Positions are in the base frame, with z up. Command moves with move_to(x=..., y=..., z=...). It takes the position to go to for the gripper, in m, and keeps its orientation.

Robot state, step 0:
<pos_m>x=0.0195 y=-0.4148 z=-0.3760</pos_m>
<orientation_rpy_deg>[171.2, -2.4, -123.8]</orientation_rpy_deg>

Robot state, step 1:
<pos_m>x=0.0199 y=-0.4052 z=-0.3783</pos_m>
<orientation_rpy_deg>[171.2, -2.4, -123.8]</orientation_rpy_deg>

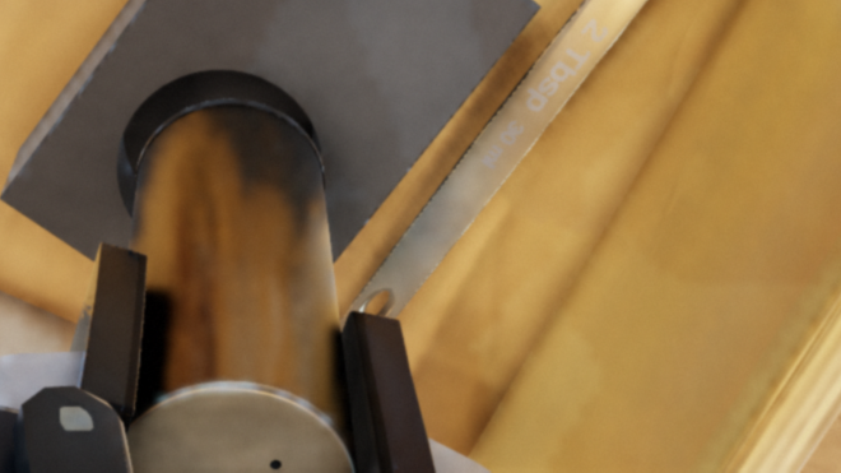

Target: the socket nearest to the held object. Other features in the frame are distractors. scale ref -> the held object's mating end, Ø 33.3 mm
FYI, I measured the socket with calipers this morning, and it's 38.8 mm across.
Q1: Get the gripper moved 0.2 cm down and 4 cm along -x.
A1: move_to(x=-0.0201, y=-0.4052, z=-0.3803)
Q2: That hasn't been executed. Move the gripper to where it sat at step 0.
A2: move_to(x=0.0195, y=-0.4148, z=-0.3760)
